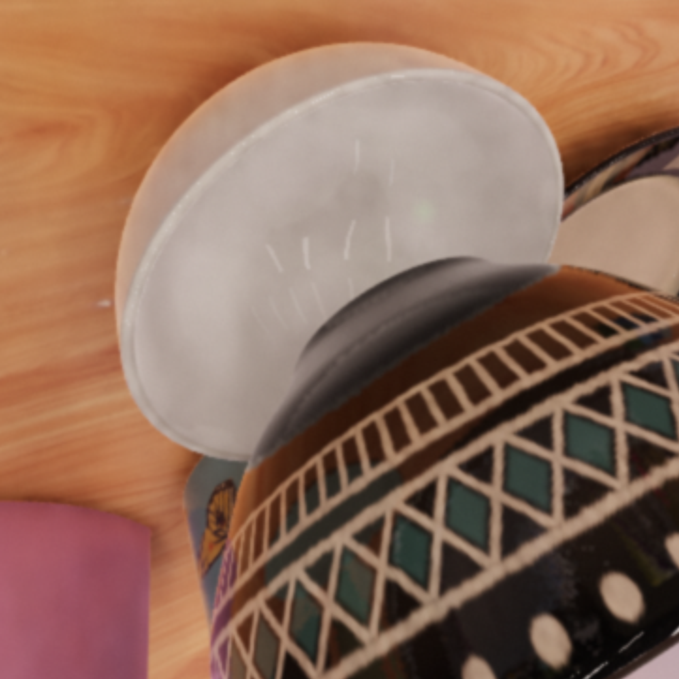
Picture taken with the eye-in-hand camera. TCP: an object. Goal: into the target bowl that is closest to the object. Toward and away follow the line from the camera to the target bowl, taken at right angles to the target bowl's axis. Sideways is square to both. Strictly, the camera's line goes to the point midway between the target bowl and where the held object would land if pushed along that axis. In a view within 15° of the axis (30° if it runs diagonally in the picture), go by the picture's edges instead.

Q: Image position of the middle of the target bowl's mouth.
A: [375, 295]
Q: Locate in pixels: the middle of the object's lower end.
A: [401, 334]
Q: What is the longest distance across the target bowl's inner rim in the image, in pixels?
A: 475
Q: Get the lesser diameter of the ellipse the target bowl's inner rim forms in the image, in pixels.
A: 303
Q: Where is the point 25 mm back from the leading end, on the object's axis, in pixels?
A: [461, 440]
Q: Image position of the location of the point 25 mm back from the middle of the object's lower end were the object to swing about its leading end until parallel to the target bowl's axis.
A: [467, 427]
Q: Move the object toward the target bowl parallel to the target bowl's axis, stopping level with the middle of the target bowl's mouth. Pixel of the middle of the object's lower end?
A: [374, 295]
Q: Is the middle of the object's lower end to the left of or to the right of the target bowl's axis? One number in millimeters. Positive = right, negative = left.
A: -0.2
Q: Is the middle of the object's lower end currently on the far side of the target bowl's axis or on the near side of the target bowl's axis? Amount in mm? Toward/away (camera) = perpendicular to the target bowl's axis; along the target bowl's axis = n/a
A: 0.4 mm to the near side
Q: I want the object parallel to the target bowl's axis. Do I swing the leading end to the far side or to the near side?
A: far side
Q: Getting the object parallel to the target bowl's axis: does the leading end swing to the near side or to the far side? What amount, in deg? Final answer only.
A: 10° to the far side
